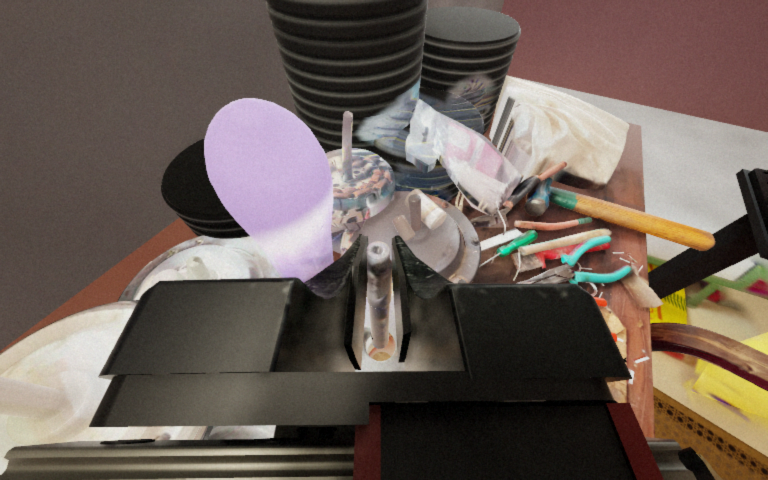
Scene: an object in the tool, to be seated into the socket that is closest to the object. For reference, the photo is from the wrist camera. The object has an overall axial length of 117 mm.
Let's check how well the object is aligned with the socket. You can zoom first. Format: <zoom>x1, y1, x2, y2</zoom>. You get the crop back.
<zoom>330, 290, 430, 390</zoom>
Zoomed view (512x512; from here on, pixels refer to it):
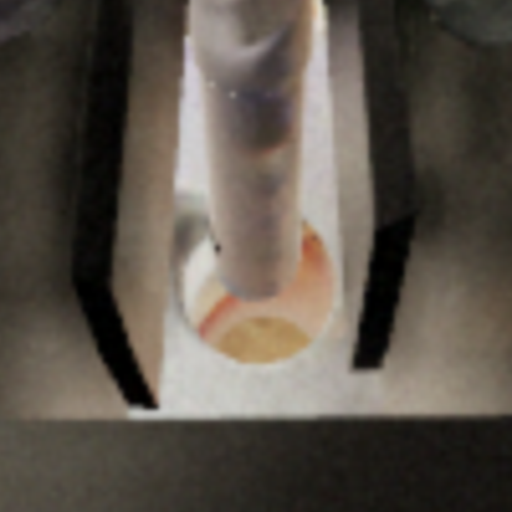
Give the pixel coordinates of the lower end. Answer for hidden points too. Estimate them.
(256, 259)
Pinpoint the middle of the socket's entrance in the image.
(259, 281)
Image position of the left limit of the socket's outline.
(181, 281)
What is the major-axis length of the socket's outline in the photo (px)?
162 px
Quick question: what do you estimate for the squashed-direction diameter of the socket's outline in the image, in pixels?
154 px
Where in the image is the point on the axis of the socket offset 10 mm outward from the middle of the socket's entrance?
(258, 266)
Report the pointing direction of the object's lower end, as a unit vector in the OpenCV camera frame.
[0.00, 0.68, 0.74]
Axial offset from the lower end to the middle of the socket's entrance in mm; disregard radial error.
Hard to tell when looking along the axis: probably 6 to 33 mm. A look from the side would settle it.
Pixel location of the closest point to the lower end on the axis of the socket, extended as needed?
(257, 246)
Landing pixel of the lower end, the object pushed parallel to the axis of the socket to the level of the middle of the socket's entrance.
(258, 293)
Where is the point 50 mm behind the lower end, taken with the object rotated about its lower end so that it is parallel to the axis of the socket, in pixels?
(250, 157)
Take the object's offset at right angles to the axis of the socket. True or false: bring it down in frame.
False
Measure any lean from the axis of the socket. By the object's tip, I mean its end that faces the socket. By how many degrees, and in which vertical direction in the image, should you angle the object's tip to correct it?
7° up
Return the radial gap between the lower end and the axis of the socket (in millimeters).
2.0 mm
